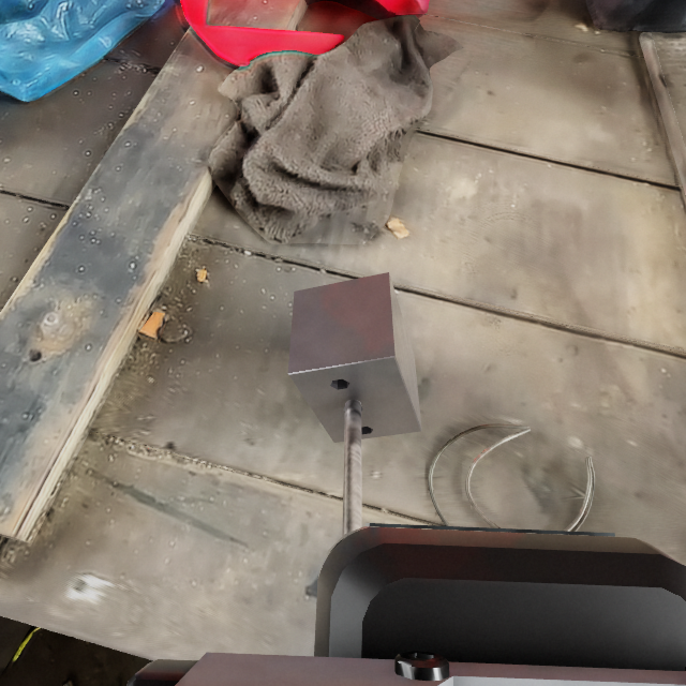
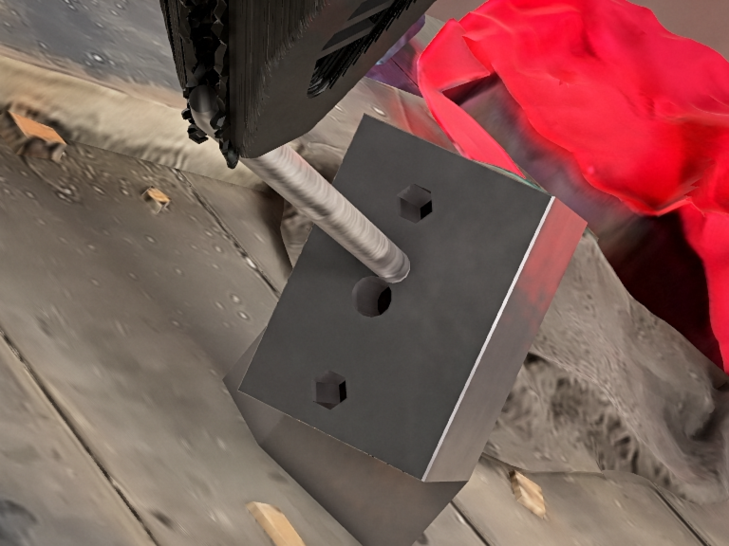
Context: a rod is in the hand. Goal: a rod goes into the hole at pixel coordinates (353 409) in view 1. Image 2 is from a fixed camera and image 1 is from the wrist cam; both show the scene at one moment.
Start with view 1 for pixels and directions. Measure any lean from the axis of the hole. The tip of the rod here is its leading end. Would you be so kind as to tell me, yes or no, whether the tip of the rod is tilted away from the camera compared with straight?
Yes

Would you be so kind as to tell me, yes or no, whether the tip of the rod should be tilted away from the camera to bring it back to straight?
No

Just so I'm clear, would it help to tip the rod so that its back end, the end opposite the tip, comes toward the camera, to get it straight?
No

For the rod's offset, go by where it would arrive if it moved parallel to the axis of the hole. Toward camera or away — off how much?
7.6 mm toward the camera.

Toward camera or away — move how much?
7.6 mm away from the camera.
